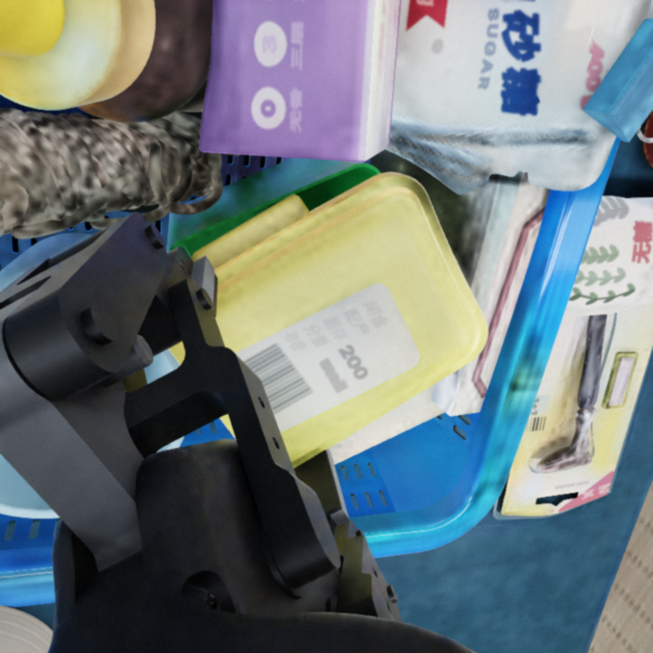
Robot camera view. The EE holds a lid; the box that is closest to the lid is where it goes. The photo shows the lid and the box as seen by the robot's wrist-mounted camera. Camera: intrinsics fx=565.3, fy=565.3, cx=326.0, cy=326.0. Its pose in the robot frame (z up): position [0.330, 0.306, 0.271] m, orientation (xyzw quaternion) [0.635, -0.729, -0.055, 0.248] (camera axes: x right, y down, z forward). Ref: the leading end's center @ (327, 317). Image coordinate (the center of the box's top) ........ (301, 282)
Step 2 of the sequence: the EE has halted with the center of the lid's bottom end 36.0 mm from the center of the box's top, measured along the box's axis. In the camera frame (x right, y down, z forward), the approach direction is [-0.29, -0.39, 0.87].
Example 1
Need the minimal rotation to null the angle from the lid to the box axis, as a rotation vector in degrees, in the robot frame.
[2, -4, 0]
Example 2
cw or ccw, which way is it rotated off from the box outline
ccw
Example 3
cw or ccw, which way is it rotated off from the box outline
ccw
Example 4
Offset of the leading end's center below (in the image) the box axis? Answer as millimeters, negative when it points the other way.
-1
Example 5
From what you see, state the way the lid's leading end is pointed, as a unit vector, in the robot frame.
[-0.07, -0.04, -1.00]
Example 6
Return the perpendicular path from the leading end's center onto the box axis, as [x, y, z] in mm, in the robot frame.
[-0.9, -0.8, 0.0]
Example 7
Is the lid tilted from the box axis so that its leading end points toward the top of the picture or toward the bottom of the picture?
down
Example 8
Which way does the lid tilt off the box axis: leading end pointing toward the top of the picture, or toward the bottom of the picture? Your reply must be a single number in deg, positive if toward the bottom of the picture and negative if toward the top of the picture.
4
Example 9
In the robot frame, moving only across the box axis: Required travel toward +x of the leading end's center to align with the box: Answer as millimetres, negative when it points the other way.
-1
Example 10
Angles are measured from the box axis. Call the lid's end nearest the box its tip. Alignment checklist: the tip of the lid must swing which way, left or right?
left
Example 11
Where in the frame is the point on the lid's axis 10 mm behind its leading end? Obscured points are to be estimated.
(335, 328)
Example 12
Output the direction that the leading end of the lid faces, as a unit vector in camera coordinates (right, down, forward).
[-0.25, -0.34, 0.91]
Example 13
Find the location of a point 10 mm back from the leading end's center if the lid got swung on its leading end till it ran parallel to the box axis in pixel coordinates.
(337, 330)
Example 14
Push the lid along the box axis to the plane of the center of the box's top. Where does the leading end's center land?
(299, 280)
